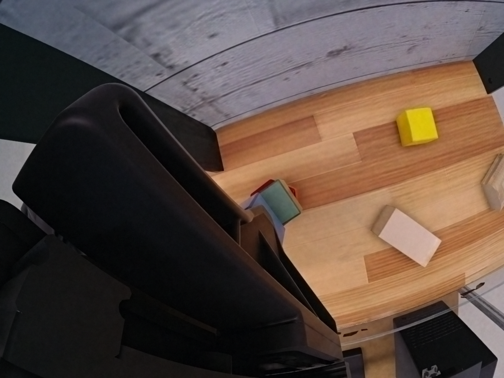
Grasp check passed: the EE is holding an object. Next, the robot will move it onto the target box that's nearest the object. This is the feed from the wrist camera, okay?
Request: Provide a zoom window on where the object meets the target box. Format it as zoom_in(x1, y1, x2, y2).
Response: zoom_in(200, 150, 330, 280)
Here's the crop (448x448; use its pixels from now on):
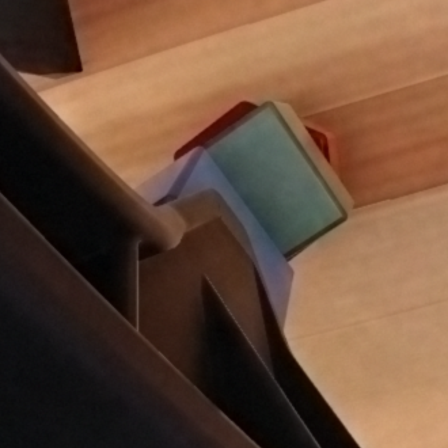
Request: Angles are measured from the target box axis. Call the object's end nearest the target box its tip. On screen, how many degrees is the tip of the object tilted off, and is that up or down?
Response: 15°, up
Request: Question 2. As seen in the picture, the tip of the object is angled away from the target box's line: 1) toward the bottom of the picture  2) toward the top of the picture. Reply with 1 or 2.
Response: 2
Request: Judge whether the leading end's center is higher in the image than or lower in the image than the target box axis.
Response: Lower
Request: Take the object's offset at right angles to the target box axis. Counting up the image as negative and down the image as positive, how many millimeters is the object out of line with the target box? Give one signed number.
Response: +8.3 mm
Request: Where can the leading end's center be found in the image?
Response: x=189, y=246
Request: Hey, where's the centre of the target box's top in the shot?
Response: x=249, y=198
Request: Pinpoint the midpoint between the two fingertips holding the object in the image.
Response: x=131, y=246
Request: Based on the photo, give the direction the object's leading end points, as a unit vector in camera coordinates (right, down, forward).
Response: [0.19, -0.27, 0.94]
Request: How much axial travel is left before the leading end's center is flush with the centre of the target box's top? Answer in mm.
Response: Can't tell exactly from nearly end-on: roughly 4 to 22 mm. A look from the side would settle it.
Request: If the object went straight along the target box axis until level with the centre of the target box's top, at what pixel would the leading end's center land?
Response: x=203, y=237
